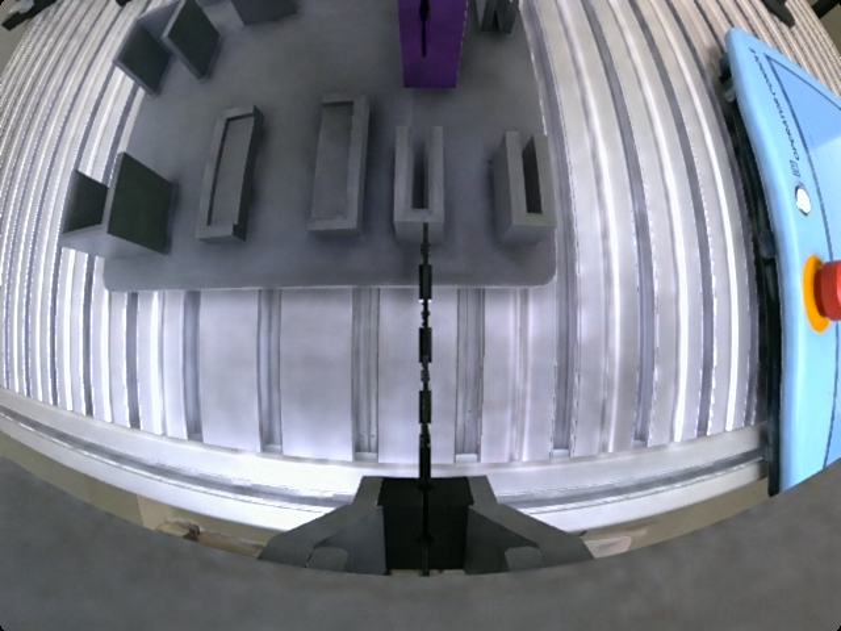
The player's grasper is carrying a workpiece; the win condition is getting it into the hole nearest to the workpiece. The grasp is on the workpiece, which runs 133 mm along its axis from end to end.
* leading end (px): [425, 237]
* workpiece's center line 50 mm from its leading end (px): [426, 431]
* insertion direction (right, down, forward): [0.00, -1.00, 0.05]
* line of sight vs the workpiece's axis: 77°
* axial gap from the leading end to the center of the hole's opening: 78.9 mm
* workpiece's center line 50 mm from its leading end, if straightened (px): [425, 433]
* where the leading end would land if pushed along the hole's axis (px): [423, 24]
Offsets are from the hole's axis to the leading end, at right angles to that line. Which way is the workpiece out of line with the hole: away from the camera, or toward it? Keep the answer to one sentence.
It is out of line toward the camera.
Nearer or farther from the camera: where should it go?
farther
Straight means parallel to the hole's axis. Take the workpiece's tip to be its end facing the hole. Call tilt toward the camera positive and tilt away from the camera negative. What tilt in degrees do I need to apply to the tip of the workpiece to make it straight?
-2°
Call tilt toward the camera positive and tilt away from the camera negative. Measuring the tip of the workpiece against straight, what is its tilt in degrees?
+2°
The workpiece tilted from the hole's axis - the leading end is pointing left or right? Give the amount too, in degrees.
0°
